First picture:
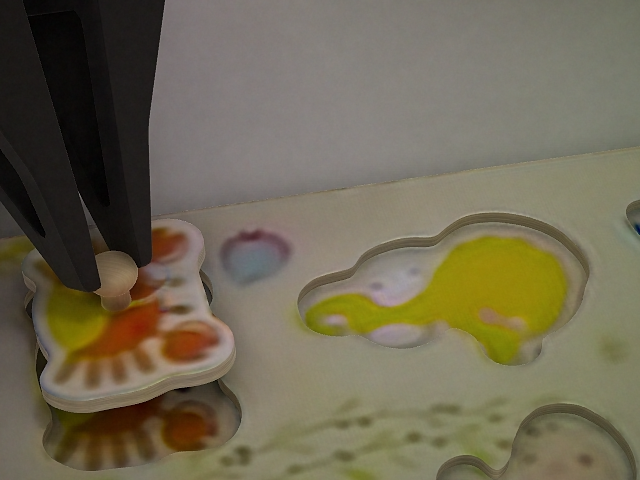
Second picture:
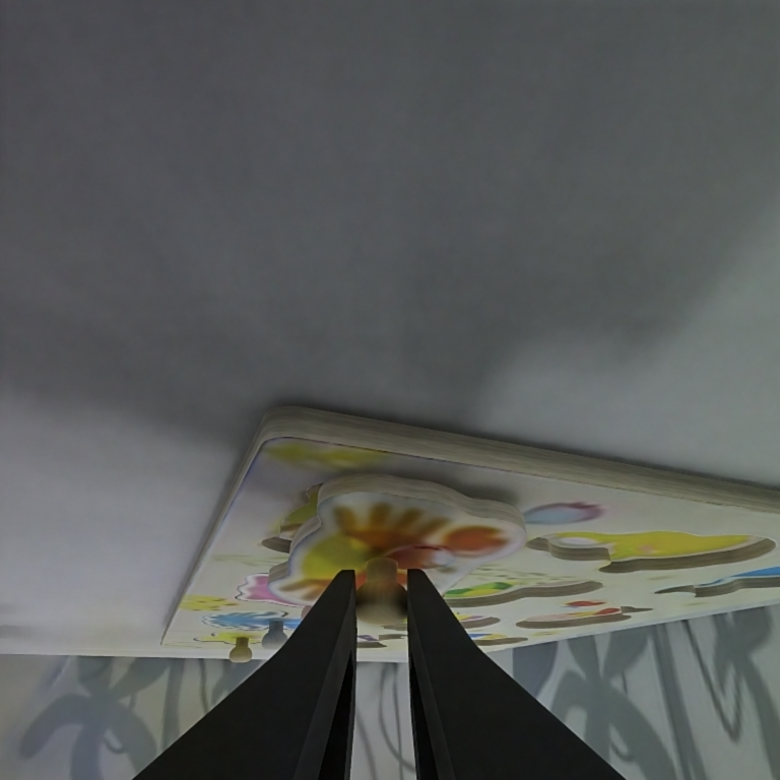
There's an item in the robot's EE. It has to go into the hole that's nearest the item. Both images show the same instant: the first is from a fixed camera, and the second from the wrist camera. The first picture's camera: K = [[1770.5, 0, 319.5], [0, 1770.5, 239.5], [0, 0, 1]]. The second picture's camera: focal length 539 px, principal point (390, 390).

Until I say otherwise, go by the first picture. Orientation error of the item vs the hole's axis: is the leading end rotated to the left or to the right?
right
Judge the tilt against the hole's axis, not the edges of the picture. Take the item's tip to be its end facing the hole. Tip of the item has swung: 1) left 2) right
2
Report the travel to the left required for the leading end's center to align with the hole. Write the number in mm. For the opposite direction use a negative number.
-0.5
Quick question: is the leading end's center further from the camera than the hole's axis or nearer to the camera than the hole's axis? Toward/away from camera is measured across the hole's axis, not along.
further
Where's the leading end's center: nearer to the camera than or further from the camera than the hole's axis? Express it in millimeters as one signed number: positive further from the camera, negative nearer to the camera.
7.2
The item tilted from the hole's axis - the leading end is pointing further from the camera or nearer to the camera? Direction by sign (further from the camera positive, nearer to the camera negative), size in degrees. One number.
-9
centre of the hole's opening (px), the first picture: (131, 358)
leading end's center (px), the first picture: (127, 315)
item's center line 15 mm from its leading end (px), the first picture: (117, 264)
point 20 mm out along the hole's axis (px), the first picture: (128, 301)
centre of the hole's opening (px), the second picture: (374, 529)
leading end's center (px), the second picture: (388, 550)
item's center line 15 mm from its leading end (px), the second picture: (387, 621)
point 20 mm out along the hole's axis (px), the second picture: (374, 620)
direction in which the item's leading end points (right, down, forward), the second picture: [0.00, -0.75, 0.66]
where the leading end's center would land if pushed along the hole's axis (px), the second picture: (387, 521)
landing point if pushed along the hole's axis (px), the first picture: (127, 333)
